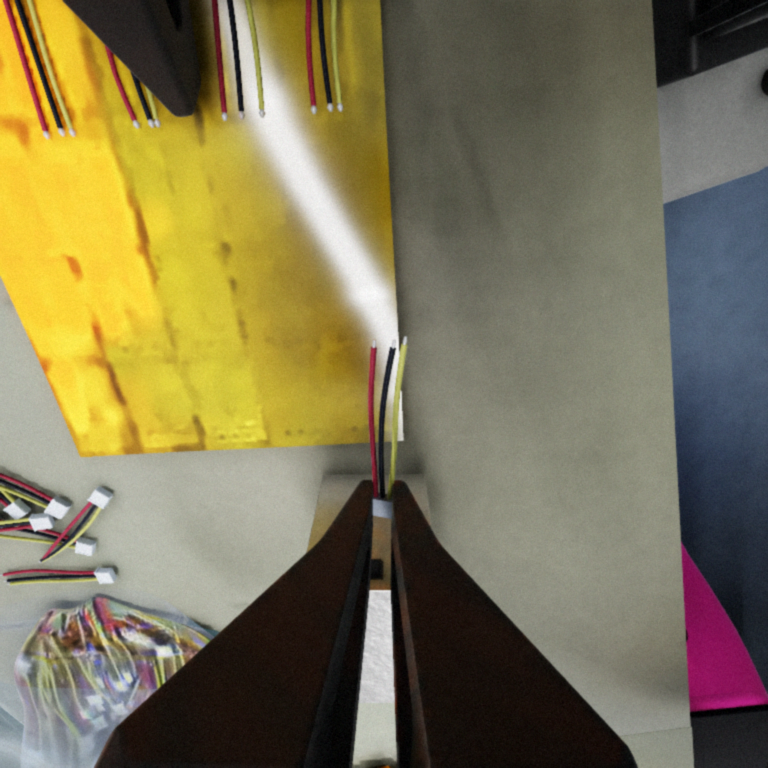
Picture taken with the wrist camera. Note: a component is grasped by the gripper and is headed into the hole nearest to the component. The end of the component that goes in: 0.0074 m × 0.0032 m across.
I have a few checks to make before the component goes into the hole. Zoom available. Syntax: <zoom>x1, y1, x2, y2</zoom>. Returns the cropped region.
<zoom>270, 390, 470, 590</zoom>
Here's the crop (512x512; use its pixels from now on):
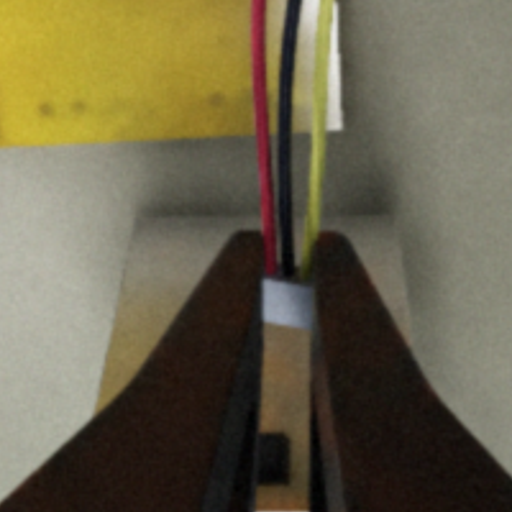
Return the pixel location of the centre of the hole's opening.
(235, 457)
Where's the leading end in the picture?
(287, 318)
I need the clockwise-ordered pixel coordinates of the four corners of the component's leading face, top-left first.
(262, 303), (319, 313), (314, 333), (255, 322)
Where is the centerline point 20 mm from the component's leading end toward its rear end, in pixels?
(290, 168)
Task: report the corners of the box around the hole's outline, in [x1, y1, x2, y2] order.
[189, 435, 283, 482]
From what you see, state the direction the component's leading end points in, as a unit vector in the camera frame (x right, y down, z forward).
[-0.01, 0.87, 0.50]
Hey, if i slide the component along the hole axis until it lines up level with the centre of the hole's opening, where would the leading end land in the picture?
(289, 454)
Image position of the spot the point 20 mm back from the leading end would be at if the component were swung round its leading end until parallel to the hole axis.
(286, 158)
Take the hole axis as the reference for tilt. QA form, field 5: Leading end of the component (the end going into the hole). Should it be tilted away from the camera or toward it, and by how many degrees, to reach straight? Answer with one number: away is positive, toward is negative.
-5°
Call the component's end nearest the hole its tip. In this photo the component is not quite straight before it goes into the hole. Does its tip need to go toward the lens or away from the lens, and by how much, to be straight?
Toward the lens, 5°
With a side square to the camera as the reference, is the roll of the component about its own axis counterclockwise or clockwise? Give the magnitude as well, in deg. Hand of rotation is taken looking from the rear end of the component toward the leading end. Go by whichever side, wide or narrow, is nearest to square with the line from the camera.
13 degrees clockwise
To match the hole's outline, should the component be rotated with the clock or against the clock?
against
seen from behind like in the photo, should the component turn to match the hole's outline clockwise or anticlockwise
anticlockwise
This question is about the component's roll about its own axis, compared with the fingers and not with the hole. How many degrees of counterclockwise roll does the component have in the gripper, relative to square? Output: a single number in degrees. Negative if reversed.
-12
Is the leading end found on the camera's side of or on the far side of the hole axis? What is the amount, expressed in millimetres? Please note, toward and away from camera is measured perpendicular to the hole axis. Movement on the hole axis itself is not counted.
0.1 mm to the far side
